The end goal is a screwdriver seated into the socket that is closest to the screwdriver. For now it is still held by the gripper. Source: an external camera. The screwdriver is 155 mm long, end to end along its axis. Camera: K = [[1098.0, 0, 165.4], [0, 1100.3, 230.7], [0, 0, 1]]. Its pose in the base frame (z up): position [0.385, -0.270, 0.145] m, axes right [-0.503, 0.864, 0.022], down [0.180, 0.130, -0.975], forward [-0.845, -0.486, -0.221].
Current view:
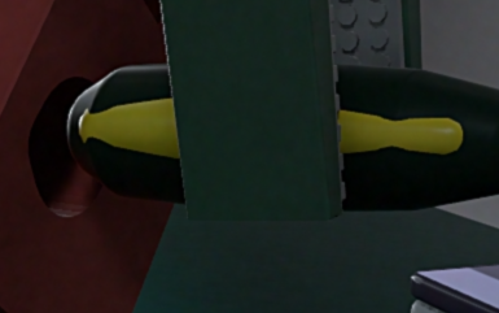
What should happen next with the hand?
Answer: Swing the screwdriver's tail end 3° toward the bottom of the picture and 4° further from the camera, pivoting on its leading end. Move the screwdriver 0.003 m toward the bottom of the picture and 0.001 m further from the camera. Then guide it straight in.

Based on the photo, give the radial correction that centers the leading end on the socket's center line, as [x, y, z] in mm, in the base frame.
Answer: [-0.1, 0.0, -3.2]

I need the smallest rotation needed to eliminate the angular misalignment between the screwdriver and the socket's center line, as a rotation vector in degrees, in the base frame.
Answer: [-4, 0, 4]

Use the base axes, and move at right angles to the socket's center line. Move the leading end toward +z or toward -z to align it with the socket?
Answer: -z

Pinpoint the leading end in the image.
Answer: (84, 130)

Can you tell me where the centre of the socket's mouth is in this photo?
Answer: (74, 147)

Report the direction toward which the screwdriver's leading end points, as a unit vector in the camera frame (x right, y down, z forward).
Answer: [-0.83, -0.07, 0.55]

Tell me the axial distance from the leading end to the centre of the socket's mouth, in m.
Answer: 0.002 m

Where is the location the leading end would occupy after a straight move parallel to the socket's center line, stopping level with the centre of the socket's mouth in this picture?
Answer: (74, 129)

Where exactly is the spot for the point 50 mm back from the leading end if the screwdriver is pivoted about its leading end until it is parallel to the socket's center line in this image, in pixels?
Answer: (346, 157)
